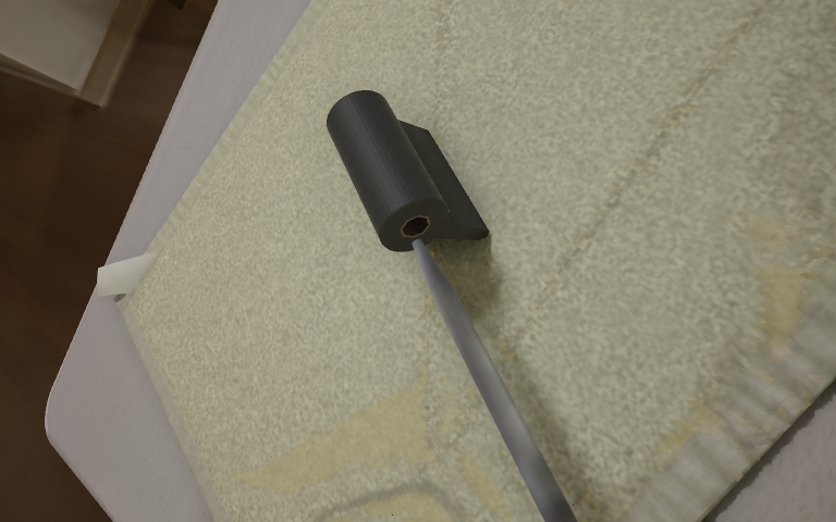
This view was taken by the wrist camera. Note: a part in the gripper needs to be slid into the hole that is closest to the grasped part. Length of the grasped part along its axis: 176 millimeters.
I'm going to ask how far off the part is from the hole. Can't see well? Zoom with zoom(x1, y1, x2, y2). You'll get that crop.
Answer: zoom(330, 160, 490, 320)
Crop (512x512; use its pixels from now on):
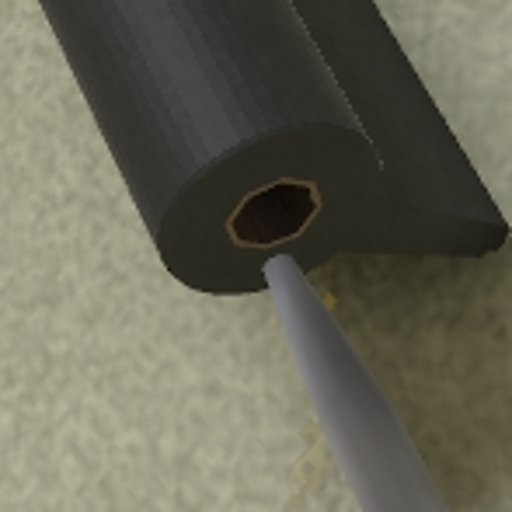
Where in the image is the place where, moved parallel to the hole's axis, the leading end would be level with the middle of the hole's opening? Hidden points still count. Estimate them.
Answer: [244, 200]
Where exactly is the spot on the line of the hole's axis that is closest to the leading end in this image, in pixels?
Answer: [305, 275]
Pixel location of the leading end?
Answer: [275, 261]
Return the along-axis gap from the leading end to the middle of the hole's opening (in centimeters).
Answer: 0.73 cm
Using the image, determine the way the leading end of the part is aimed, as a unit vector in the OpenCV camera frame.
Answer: [-0.37, -0.75, 0.55]
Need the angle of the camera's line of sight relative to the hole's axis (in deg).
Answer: 54 deg
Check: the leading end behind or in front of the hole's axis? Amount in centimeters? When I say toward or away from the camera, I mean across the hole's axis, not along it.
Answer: In front, 0.39 cm
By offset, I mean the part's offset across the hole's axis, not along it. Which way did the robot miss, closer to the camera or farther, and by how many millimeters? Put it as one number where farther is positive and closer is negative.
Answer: -3.9 mm
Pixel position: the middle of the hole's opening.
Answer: [273, 215]
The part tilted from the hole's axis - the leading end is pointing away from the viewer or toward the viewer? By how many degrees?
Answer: 0 deg
